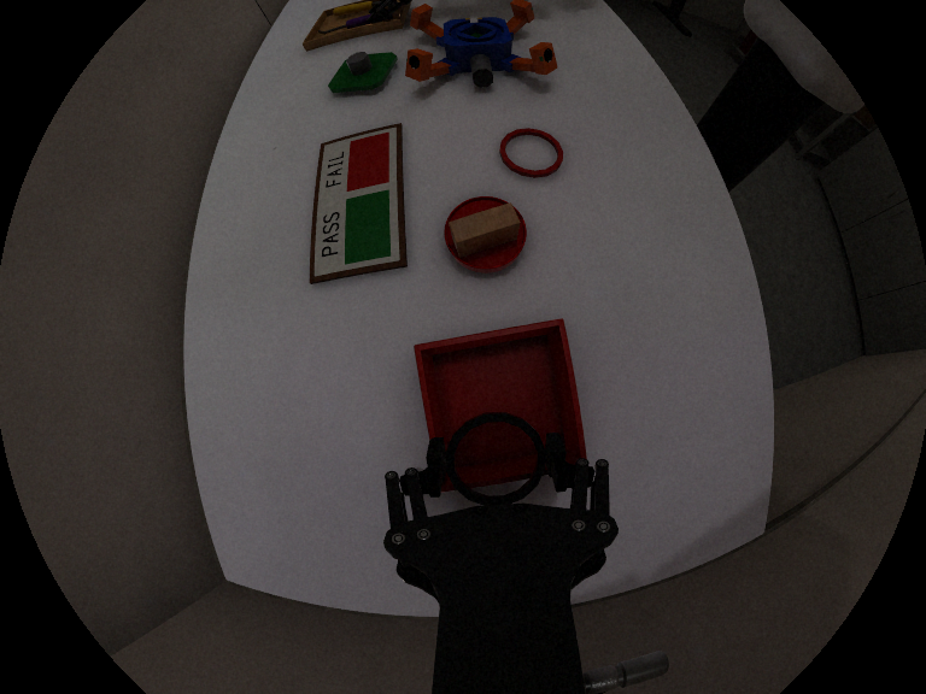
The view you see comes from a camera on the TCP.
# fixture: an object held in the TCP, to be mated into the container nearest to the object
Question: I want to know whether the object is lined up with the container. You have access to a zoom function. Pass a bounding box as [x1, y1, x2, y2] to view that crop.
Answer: [310, 200, 740, 630]
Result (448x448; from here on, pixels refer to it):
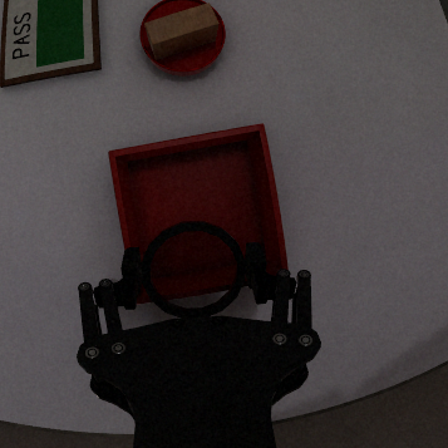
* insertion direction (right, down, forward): [0.07, 0.09, 0.99]
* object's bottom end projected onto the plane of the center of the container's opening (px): [193, 267]
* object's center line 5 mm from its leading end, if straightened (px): [193, 272]
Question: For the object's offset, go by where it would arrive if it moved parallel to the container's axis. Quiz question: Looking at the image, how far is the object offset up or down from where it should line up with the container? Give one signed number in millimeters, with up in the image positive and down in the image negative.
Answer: -29.3 mm
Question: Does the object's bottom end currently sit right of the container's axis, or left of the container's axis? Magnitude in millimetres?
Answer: left, 4.0 mm
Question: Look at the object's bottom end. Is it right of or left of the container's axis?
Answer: left
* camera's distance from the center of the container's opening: 19.0 cm
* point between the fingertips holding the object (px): [193, 256]
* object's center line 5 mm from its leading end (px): [193, 273]
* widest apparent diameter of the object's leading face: 102 px
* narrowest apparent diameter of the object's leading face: 94 px
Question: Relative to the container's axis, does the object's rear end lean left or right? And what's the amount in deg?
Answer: Hard to tell from this view: somewhere between 21° left and 7° right. I'd look again from closer, or from another side.
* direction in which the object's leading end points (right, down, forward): [0.07, 0.02, 1.00]
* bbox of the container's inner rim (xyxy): [114, 129, 283, 298]
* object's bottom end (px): [193, 270]
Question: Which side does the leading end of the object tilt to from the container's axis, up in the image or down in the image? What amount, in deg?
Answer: Hard to tell from this view: somewhere between 12° up and 16° down. I'd look again from closer, or from another side.
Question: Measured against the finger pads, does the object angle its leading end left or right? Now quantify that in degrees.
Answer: Unclear from this view: somewhere between 8° left and 22° right. A closer look or another angle would help.
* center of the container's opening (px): [200, 216]
